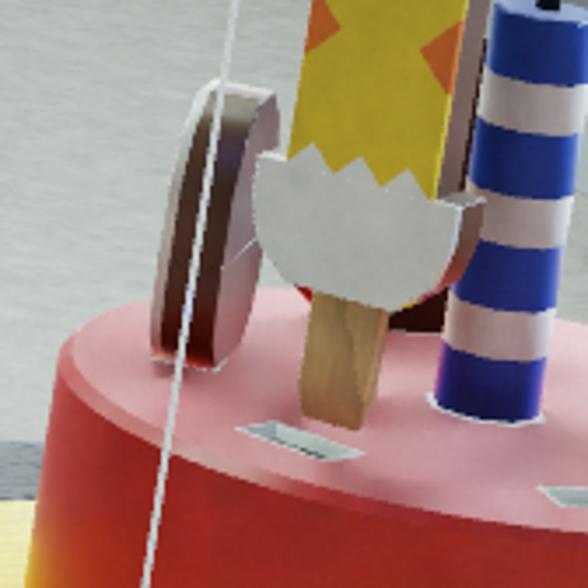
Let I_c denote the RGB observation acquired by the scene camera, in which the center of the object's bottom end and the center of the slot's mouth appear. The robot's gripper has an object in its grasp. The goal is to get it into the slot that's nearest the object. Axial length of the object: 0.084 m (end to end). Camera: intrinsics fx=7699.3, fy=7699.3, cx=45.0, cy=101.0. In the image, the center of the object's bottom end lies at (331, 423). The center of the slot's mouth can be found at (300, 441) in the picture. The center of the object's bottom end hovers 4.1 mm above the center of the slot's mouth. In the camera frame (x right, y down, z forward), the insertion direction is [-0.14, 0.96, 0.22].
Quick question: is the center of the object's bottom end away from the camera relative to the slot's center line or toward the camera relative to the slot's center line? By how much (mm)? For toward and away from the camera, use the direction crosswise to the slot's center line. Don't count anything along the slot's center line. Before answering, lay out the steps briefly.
Leading end at (331, 423), slot at (300, 441)
Gap along the axis ≈ 4.1 mm
Pushed straight in, it lands at (325, 457)
Its miss has a component of 11.7 px toward the camera
Scale that way ≈ 2.23 px/mm
Offset = 11.7 / 2.23 = 5.2 mm
Final answer: Toward, 5.2 mm
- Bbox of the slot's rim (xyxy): [246, 424, 355, 458]
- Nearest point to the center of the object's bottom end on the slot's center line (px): (305, 407)
